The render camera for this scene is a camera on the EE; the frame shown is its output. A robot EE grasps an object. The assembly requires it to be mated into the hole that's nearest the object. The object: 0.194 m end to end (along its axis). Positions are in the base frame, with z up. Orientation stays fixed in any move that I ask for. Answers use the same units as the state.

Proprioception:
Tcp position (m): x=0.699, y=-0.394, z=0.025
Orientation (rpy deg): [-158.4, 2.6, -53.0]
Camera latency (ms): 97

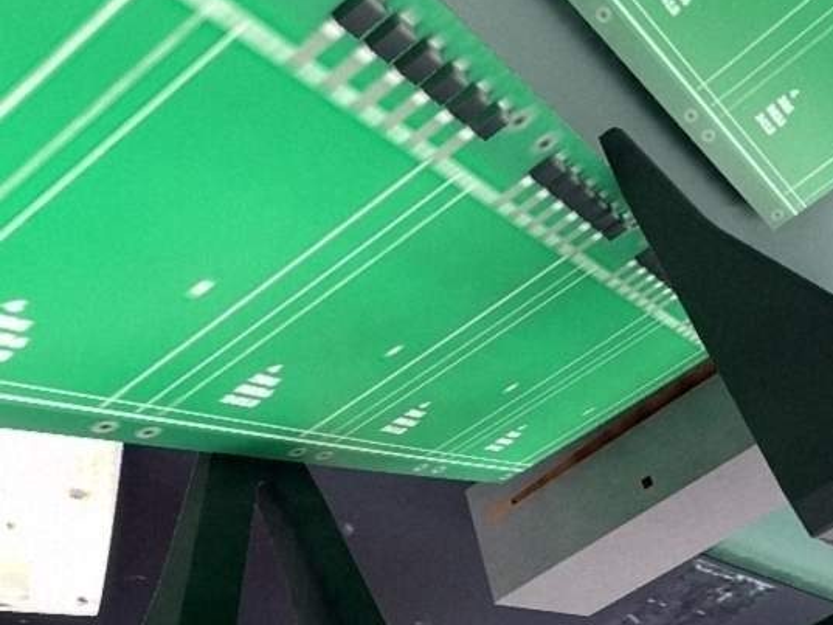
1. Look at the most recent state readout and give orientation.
[-158.4, 2.6, -53.0]
